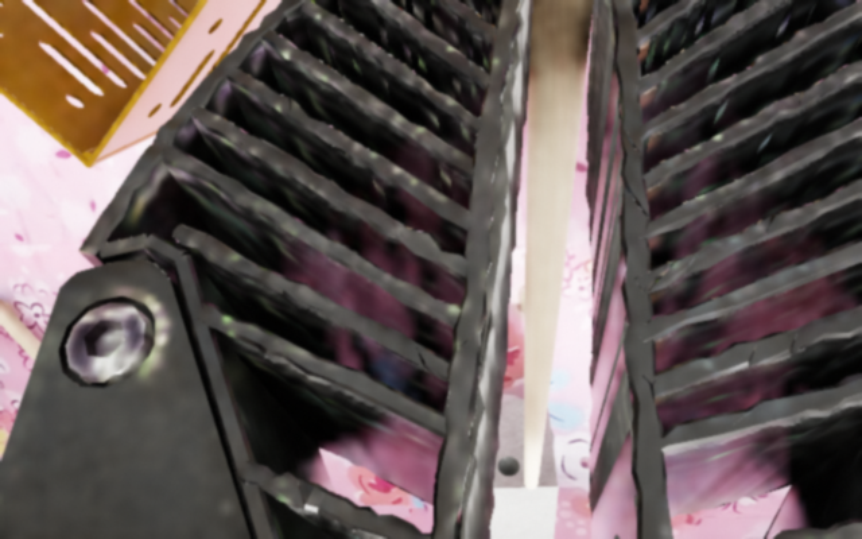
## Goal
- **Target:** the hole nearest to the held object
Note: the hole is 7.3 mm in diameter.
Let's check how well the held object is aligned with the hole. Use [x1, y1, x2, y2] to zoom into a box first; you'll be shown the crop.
[480, 399, 620, 539]
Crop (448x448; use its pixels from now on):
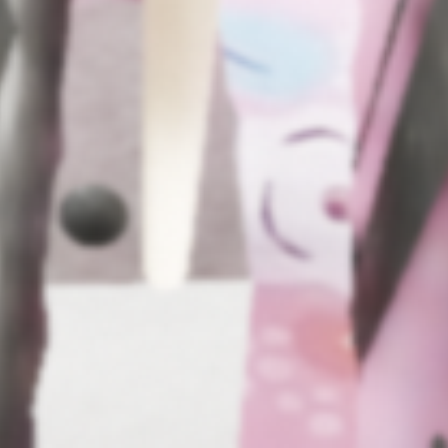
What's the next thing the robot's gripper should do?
Tilt the held object's back end 13° away from the viewer, pivoting on its leading end. Move the held object 7 mm to the left and 8 mm away from the viewer. Then push it straight in.
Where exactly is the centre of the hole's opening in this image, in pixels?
(93, 215)
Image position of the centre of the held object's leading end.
(164, 270)
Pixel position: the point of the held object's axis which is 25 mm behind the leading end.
(169, 198)
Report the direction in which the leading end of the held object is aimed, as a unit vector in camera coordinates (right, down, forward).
[0.10, 0.52, 0.85]
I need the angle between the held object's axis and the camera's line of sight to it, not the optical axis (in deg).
15°
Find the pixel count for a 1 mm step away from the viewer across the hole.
8.6
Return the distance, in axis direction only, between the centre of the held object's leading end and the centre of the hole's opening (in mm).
3 mm
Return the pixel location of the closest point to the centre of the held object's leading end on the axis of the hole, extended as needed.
(93, 200)
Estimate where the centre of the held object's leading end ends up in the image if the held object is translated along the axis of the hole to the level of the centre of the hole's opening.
(164, 286)
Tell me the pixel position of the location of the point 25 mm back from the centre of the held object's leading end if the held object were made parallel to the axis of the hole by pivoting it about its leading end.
(169, 139)
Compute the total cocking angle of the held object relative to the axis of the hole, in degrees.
13°
